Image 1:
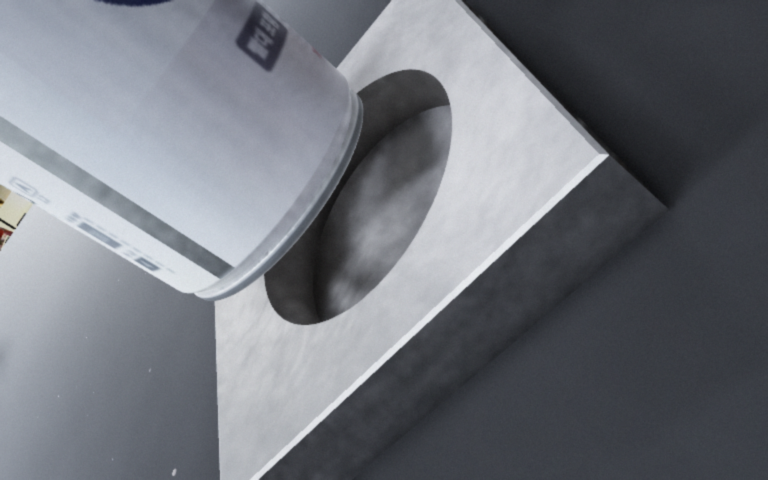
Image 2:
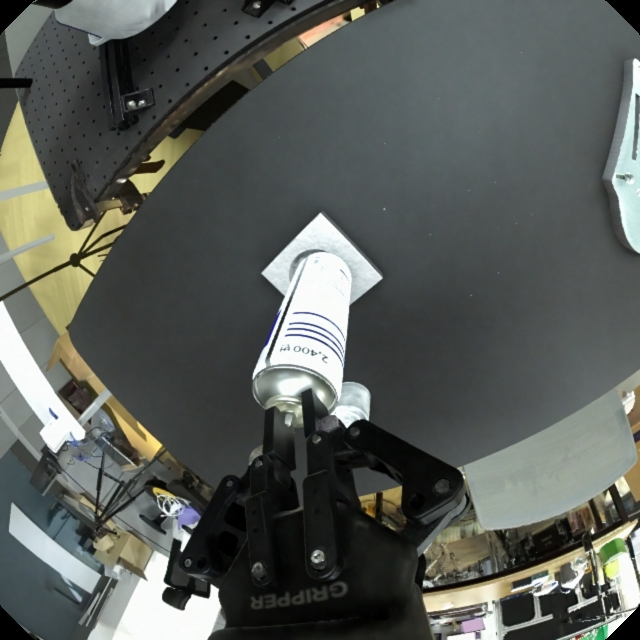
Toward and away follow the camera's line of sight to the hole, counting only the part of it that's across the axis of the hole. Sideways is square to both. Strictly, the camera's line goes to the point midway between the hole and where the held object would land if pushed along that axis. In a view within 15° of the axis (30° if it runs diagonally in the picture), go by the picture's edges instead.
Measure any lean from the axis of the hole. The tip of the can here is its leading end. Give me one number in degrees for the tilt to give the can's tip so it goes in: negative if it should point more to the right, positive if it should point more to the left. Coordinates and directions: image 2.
-6°

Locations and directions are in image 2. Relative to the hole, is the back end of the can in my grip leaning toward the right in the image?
Yes

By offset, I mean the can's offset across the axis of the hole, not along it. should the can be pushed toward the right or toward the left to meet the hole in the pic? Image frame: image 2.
toward the left

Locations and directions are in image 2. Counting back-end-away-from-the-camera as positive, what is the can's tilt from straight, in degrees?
7 degrees

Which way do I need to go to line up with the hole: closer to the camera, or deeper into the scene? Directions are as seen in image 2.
Deeper into the scene.

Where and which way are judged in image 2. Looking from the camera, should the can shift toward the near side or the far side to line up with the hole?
Far side
